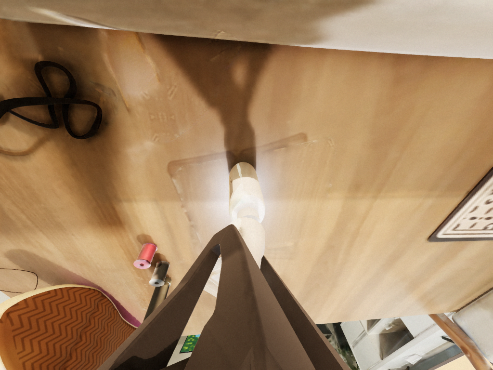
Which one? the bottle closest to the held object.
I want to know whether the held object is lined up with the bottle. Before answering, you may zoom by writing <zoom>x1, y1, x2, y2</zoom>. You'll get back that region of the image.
<zoom>190, 160, 290, 260</zoom>
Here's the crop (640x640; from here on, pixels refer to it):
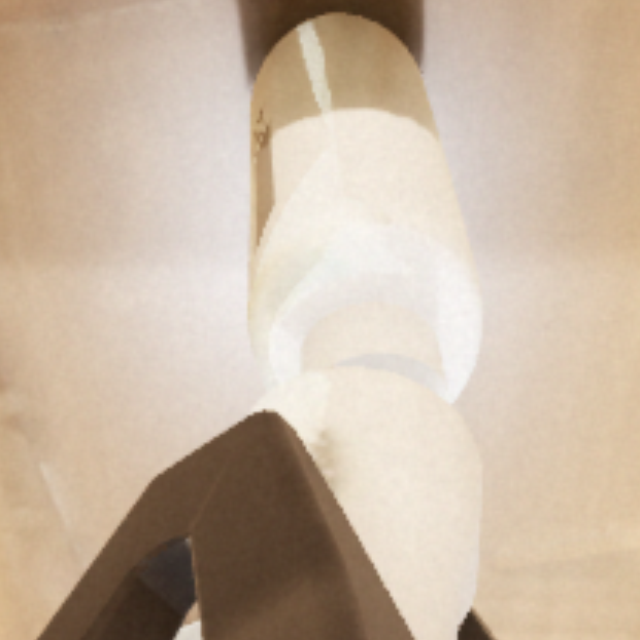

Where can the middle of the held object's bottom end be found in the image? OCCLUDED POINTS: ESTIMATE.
(359, 460)

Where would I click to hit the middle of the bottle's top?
(376, 408)

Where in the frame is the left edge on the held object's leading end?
(238, 460)

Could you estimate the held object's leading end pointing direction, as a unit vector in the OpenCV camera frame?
[0.10, -0.48, 0.87]

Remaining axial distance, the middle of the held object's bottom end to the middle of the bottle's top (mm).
8.7 mm

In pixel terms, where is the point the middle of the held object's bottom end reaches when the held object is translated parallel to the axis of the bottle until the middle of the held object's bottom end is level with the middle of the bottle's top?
(352, 396)

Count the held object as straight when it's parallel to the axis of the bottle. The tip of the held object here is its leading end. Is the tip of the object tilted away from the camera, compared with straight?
Yes

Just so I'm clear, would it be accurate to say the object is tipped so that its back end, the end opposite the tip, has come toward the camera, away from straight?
Yes

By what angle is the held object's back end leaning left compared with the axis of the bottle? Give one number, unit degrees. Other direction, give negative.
10

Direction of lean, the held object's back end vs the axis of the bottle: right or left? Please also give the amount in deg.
10° left

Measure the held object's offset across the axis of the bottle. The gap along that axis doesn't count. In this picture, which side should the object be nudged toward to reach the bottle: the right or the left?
It should be nudged toward the right.

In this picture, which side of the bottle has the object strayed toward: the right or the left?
It has strayed toward the left.

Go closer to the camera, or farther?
Farther.

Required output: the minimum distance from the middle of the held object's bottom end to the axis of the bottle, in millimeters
3.1
